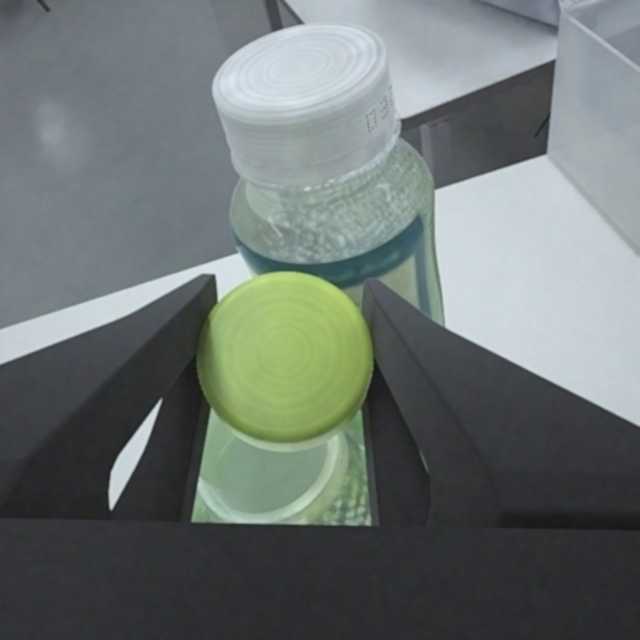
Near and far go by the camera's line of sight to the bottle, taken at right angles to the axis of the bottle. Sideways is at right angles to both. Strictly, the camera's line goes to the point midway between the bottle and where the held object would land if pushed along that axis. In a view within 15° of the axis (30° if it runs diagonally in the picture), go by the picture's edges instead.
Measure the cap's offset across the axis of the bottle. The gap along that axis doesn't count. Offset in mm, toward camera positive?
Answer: -2.2 mm

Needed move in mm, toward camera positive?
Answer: 2.2 mm

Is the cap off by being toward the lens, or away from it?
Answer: Away from the lens, 2.2 mm.

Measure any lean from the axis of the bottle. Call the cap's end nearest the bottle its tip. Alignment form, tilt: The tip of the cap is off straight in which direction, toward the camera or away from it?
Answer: The tip is off straight by 25° away from the camera.

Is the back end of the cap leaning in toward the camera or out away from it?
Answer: toward

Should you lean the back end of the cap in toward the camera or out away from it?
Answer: away

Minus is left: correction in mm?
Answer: -10.9 mm

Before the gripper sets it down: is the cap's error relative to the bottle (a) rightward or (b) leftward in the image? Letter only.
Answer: a
